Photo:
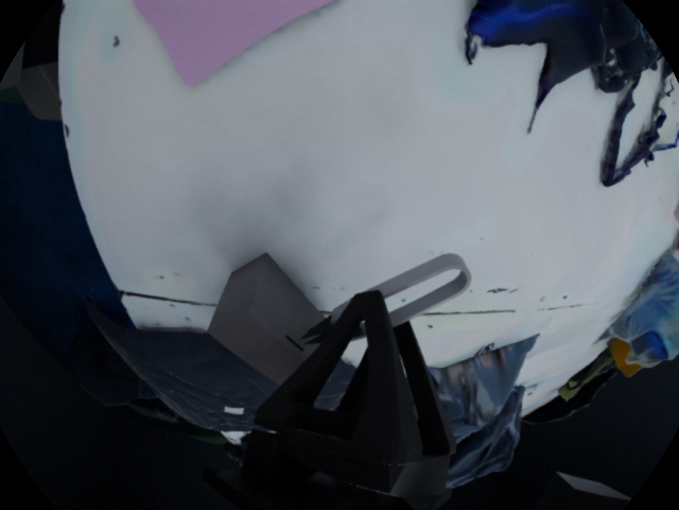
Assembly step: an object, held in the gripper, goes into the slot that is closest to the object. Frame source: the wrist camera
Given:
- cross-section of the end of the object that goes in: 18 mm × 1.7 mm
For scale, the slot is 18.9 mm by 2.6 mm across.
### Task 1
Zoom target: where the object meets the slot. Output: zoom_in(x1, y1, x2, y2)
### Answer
zoom_in(260, 280, 370, 390)
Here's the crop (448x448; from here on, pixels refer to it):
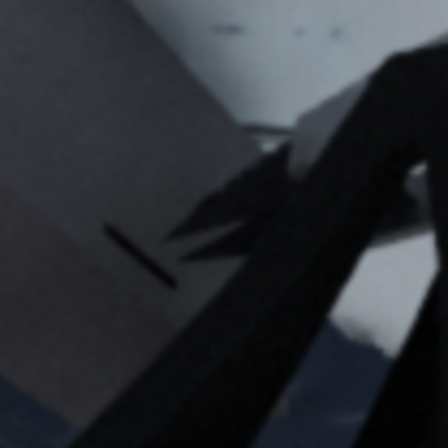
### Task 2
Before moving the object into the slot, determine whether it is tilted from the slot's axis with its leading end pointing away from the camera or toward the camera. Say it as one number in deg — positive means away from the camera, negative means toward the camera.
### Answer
9
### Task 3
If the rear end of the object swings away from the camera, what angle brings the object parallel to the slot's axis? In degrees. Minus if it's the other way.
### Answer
9
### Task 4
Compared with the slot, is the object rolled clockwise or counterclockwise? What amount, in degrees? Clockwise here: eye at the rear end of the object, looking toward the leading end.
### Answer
Clockwise, 11 degrees
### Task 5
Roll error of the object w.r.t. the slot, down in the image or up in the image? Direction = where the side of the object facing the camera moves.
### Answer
Up
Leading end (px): (167, 252)
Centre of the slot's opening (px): (142, 258)
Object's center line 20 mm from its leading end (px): (269, 212)
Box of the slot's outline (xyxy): [104, 221, 176, 292]
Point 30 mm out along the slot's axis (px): (308, 194)
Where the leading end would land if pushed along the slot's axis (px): (142, 261)
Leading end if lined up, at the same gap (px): (167, 248)
